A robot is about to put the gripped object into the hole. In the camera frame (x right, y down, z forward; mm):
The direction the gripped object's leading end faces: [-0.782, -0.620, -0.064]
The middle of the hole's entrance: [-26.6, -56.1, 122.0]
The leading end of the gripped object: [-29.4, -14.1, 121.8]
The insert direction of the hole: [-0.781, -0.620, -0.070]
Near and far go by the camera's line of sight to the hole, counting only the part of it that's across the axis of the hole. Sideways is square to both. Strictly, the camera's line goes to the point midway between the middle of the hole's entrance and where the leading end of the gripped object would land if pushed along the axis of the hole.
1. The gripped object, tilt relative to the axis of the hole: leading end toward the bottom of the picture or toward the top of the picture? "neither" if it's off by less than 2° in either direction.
neither
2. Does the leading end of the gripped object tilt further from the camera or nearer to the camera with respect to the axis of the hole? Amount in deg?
0°
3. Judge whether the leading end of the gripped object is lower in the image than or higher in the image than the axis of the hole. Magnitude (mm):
lower, 34.4 mm
